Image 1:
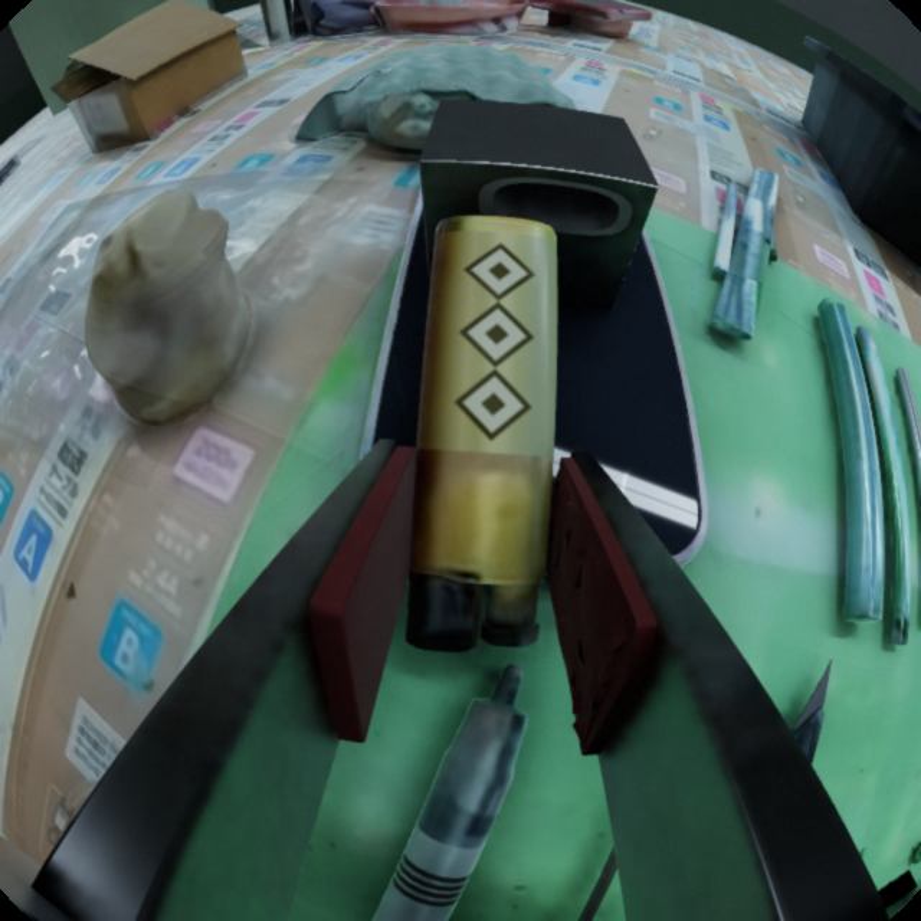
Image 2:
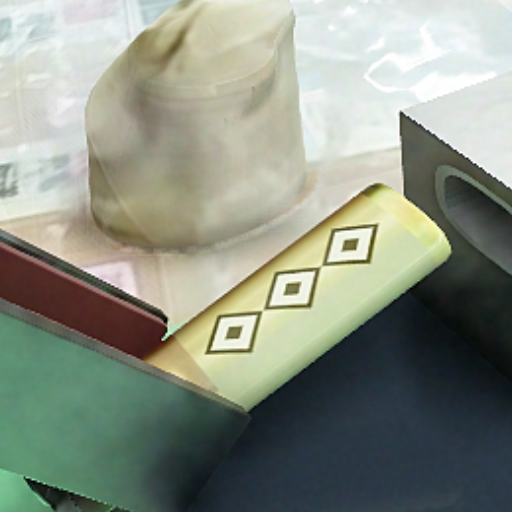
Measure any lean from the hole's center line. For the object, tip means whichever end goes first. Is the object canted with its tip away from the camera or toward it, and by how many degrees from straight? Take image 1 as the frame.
Tip toward the camera, 19°

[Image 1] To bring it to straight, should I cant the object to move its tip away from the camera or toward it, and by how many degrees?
Tip away from the camera, 19°

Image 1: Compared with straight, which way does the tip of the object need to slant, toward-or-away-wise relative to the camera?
Away from the camera

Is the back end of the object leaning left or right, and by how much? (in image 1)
Left, 2°

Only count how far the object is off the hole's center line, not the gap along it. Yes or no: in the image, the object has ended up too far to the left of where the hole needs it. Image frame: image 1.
Yes

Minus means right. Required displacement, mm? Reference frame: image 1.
-12.6 mm
